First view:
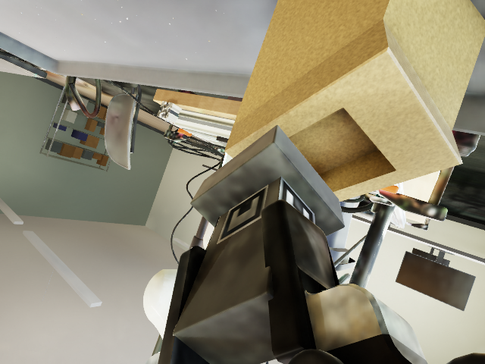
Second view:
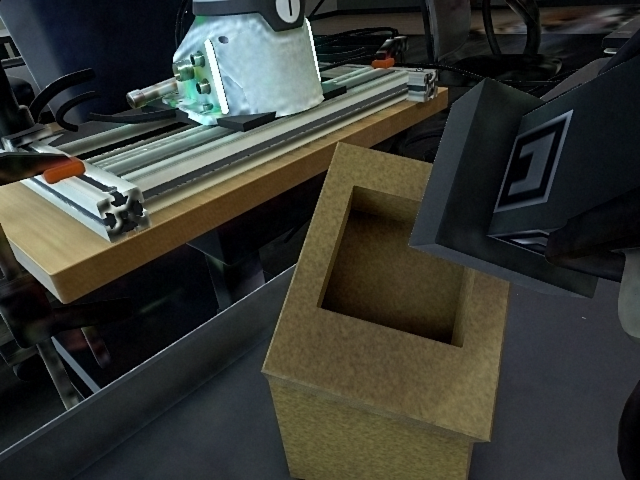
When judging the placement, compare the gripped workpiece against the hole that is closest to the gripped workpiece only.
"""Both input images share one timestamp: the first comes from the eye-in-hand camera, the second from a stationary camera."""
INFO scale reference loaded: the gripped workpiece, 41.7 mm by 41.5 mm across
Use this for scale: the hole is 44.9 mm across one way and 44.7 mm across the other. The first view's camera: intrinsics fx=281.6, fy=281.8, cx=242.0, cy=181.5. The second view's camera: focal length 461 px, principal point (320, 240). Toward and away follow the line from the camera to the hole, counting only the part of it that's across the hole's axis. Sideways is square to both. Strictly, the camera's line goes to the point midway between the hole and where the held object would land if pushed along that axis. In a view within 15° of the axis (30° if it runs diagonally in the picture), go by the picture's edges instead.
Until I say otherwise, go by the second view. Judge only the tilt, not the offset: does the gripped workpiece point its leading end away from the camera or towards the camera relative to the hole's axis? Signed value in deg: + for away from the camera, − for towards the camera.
13.3

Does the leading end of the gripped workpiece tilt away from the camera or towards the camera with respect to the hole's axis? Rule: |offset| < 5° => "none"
away

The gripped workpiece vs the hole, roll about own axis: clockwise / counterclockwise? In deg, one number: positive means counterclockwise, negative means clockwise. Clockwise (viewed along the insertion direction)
-0.6

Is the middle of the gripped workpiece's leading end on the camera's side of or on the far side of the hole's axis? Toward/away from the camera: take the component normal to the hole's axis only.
far side

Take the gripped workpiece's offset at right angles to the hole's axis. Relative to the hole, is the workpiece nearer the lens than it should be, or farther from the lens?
Farther
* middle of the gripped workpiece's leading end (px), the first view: (269, 189)
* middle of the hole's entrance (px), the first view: (326, 161)
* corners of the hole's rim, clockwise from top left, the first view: (261, 152), (343, 106), (396, 170), (315, 198)
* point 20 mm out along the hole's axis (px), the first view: (325, 194)
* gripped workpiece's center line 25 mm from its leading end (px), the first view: (263, 225)
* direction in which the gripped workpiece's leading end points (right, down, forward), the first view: [0.17, -0.49, 0.86]
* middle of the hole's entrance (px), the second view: (403, 260)
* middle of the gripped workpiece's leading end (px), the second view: (498, 199)
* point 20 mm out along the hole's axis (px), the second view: (415, 233)
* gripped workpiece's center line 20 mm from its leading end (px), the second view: (543, 187)
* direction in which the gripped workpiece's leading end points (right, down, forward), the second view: [-0.15, 0.05, 0.99]
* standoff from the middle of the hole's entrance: 24.3 mm
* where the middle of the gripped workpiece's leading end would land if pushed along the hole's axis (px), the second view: (472, 235)
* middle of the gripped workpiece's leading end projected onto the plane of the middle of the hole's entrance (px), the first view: (277, 149)

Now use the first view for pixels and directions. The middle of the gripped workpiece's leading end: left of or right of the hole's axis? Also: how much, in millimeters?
23.8 mm left

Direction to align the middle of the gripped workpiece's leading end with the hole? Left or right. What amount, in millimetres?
23.8 mm right
